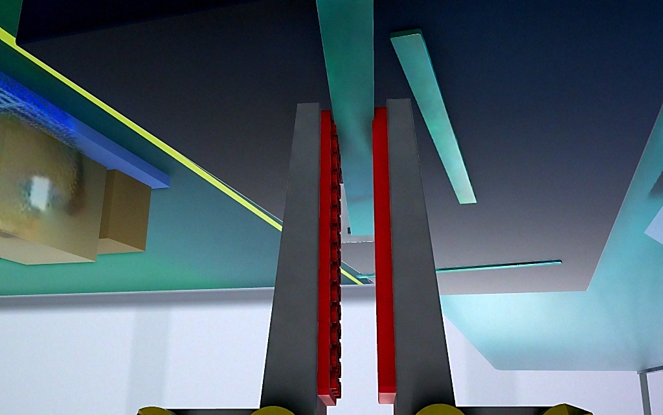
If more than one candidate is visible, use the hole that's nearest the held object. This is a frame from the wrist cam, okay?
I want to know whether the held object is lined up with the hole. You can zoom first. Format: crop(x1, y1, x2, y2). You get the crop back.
crop(320, 200, 420, 300)
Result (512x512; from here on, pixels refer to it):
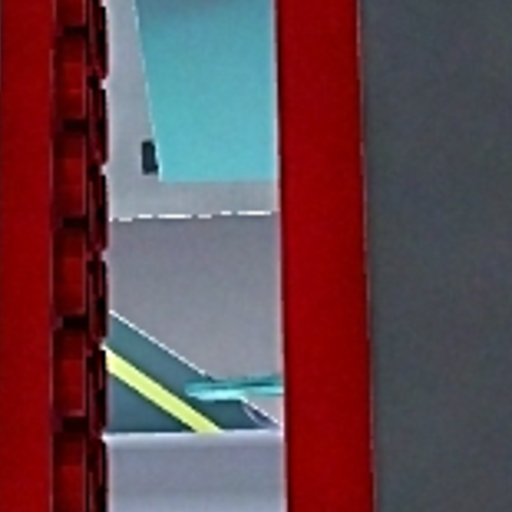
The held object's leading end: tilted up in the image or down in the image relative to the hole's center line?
down
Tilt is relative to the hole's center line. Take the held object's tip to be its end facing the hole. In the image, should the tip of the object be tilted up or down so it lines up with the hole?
up
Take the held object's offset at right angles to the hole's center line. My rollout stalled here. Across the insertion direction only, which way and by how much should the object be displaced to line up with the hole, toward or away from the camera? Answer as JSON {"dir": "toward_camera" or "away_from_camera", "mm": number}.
{"dir": "away_from_camera", "mm": 4.4}
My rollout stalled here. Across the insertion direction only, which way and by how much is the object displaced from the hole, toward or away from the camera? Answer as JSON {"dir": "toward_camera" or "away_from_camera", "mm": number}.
{"dir": "toward_camera", "mm": 4.4}
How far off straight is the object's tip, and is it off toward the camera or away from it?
19°, away from the camera
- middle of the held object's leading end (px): [219, 169]
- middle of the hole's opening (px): [201, 155]
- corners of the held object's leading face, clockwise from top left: [159, 160], [278, 156], [279, 179], [160, 183]
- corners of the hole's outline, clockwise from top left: [140, 140], [260, 134], [263, 169], [142, 175]
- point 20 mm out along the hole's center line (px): [123, 180]
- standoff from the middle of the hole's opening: 12.7 mm
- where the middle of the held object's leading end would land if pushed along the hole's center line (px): [264, 154]
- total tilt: 23°
